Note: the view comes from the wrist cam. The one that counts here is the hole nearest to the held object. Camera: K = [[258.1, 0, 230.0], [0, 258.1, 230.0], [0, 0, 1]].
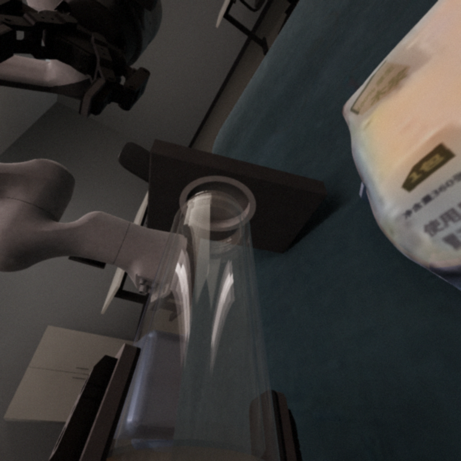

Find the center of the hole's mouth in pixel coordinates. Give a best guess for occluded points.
[217, 206]
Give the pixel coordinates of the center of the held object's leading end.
[212, 217]
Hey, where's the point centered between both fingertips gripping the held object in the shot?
[202, 378]
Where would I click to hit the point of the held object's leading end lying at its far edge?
[211, 242]
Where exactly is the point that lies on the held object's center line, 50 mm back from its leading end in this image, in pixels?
[209, 250]
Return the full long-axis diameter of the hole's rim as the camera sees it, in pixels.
64 px
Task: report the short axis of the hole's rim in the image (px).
46 px
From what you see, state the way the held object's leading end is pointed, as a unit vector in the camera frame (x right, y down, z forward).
[-0.01, -0.56, 0.83]
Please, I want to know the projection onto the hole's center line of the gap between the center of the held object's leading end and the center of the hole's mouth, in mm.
9 mm
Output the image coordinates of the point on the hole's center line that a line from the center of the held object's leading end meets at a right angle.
[217, 213]
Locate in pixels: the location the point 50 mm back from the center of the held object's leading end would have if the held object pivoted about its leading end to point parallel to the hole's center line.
[208, 262]
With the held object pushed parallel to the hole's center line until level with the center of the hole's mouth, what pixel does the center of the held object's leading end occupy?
[213, 210]
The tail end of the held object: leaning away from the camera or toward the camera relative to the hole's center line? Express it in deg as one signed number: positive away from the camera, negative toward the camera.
-16
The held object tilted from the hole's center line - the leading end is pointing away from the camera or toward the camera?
away
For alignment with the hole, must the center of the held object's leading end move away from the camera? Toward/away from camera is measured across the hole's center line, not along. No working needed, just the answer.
no
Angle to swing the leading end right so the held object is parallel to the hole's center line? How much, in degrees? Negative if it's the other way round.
0
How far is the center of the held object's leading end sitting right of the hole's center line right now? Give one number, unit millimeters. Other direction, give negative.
-4
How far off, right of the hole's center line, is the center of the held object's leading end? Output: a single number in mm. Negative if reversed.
-4
